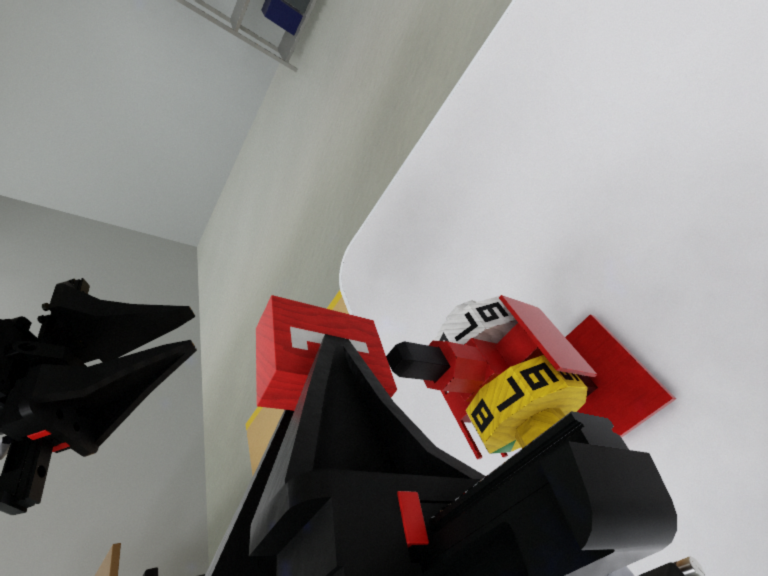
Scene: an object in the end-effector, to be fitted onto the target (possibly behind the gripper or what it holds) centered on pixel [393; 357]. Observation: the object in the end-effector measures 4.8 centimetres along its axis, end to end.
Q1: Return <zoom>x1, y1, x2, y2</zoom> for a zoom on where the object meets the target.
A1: <zoom>300, 290, 450, 440</zoom>
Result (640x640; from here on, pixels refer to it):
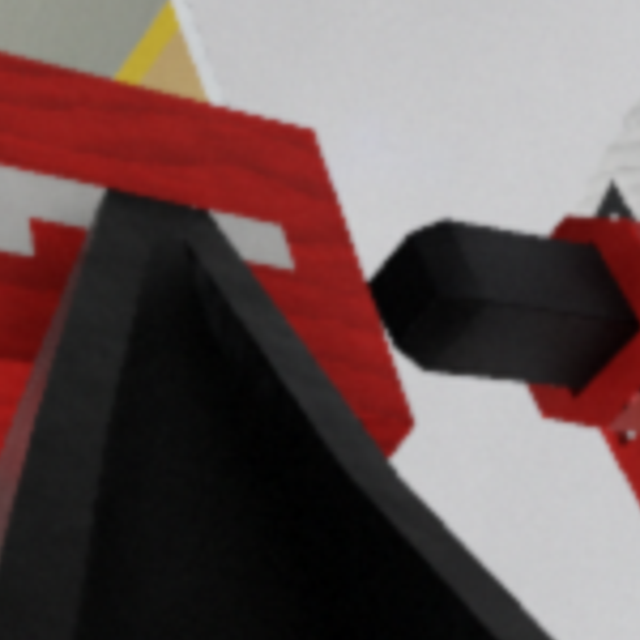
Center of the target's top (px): (400, 288)
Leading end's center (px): (317, 327)
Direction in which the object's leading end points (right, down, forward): [0.84, 0.25, 0.48]
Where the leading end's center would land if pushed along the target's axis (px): (407, 339)
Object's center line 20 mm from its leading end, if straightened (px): (150, 307)
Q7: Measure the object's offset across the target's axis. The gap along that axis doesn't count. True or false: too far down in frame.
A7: True
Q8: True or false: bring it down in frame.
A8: False
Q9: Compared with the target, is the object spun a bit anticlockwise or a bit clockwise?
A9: anticlockwise
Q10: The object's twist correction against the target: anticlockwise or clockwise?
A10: The twist correction is clockwise.
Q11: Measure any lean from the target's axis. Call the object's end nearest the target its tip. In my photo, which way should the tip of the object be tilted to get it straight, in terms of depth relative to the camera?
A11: Away from the camera
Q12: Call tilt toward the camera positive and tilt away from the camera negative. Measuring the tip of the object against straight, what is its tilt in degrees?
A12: +8.1°
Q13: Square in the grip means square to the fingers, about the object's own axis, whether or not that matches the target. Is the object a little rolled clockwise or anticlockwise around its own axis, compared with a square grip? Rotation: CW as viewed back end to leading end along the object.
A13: Anticlockwise
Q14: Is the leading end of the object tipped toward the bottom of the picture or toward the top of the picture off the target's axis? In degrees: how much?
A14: 2.7 degrees down
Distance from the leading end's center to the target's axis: 6 mm
